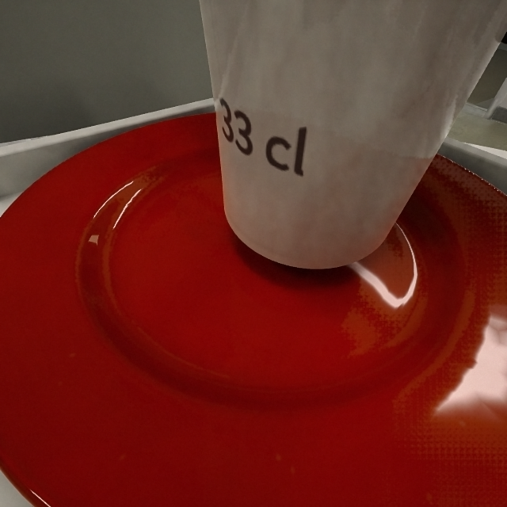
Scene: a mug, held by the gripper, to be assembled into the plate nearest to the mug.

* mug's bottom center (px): x=307, y=199
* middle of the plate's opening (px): x=257, y=201
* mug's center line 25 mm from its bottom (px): x=315, y=155
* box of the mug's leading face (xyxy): [224, 151, 391, 268]
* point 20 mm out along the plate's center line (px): x=258, y=166
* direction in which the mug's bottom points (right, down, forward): [0.01, 0.60, 0.80]
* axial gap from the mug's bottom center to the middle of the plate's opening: 7 mm
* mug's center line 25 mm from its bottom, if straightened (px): x=316, y=151
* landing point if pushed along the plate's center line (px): x=304, y=210

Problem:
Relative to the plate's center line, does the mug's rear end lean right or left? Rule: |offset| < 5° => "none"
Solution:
none

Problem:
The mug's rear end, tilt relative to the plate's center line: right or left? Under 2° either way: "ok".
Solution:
ok

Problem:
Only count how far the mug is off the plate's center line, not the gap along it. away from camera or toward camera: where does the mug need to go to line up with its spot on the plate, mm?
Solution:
away from camera, 4 mm

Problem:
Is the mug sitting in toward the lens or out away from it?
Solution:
in

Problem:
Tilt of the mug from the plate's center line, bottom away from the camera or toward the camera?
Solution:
away

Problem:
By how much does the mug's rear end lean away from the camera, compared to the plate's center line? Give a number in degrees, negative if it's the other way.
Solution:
-7
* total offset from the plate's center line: 25 mm
